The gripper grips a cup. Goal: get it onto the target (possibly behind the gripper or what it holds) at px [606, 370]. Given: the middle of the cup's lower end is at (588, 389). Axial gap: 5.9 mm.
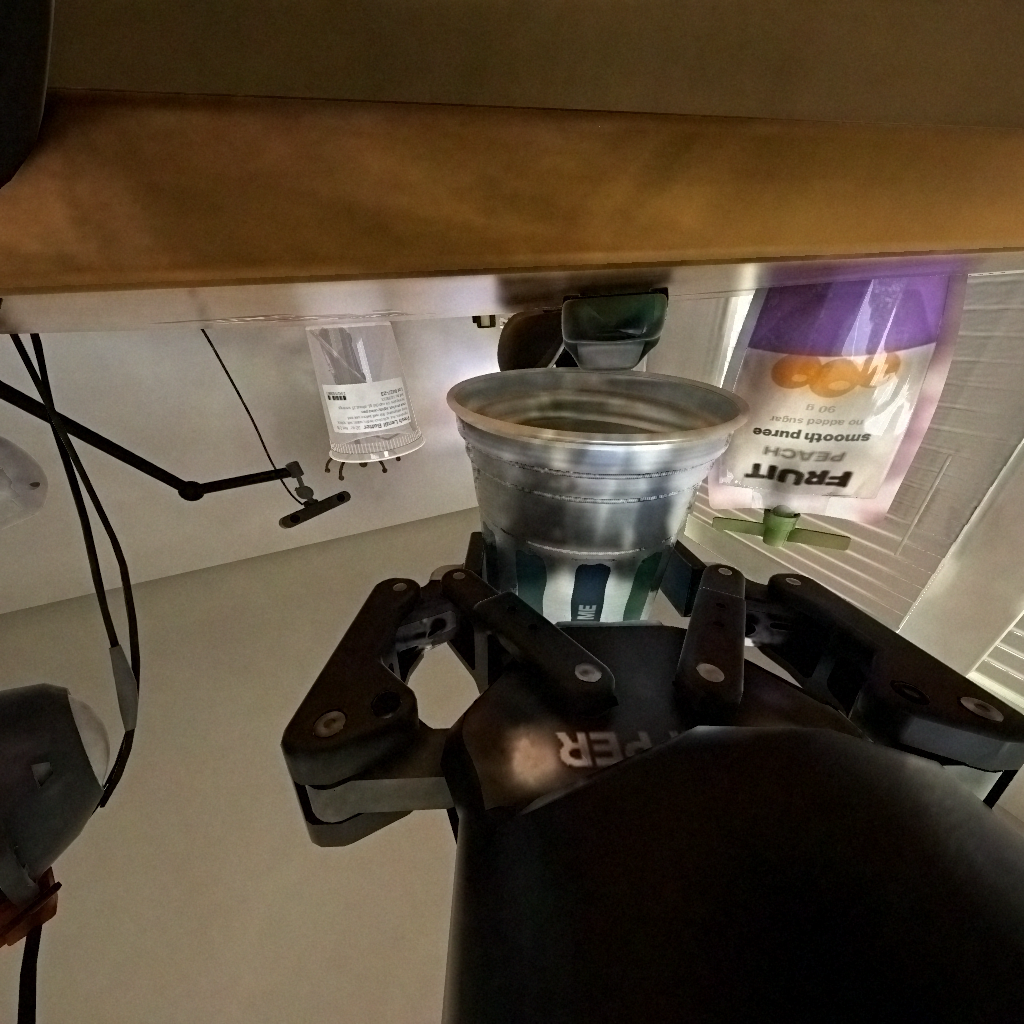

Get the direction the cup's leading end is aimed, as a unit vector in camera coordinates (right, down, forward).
[0.00, -0.86, -0.51]

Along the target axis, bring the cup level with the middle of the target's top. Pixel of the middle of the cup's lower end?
(589, 370)

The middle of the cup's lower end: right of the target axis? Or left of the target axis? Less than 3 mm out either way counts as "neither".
left

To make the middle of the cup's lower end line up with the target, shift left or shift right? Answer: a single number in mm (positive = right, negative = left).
5

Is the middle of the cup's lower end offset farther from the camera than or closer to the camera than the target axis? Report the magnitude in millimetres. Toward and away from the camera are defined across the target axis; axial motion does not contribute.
Unclear from this view: somewhere between 3 mm closer and 8 mm farther. I'd look again from closer, or from another side.

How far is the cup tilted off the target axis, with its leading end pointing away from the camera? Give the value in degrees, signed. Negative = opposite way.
-1.3

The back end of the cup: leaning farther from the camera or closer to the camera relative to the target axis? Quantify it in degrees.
1.3° farther
